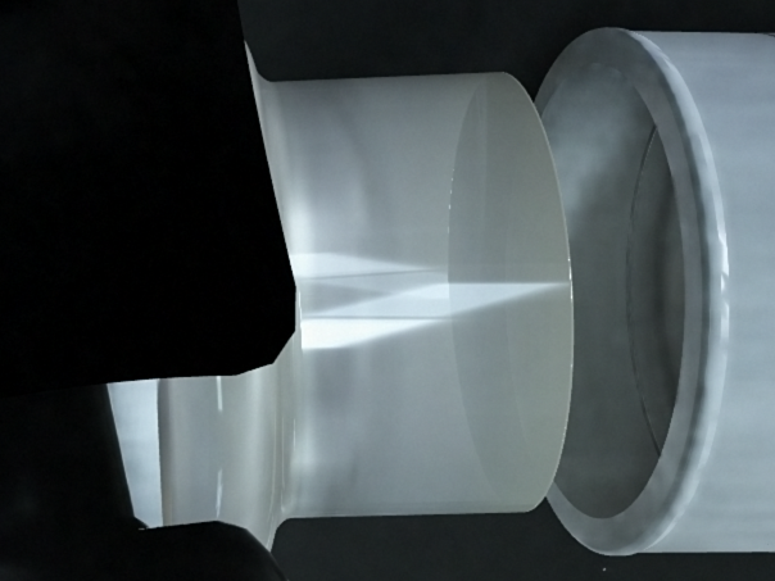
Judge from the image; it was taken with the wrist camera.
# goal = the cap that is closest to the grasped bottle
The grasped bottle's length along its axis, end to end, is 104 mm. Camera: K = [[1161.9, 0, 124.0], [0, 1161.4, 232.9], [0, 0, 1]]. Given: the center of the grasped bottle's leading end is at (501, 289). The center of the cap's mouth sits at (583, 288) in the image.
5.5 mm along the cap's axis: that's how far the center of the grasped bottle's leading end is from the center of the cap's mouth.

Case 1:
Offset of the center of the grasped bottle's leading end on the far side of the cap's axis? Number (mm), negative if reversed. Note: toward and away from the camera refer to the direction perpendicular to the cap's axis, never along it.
+3
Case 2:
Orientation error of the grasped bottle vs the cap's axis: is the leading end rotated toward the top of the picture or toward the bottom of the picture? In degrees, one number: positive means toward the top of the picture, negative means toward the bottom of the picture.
+2
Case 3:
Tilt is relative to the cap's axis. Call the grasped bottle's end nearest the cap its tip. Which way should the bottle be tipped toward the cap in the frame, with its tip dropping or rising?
dropping
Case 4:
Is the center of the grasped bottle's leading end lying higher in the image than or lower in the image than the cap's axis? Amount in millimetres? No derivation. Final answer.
0 mm
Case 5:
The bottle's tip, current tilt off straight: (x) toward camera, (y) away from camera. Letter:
x
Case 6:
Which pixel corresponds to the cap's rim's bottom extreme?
(586, 515)
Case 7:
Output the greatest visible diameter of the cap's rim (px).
454 px
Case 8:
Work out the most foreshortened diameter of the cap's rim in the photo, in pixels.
172 px
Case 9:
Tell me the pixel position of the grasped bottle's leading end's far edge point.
(450, 289)
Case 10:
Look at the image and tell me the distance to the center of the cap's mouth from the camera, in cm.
9.8 cm
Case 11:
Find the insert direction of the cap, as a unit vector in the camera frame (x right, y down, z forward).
[1.00, 0.00, -0.02]
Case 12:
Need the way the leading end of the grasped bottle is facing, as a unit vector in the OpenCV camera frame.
[1.00, -0.04, -0.05]
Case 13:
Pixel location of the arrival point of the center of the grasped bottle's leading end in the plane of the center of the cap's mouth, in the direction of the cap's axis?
(569, 290)
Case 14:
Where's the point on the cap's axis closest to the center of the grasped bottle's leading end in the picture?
(512, 288)
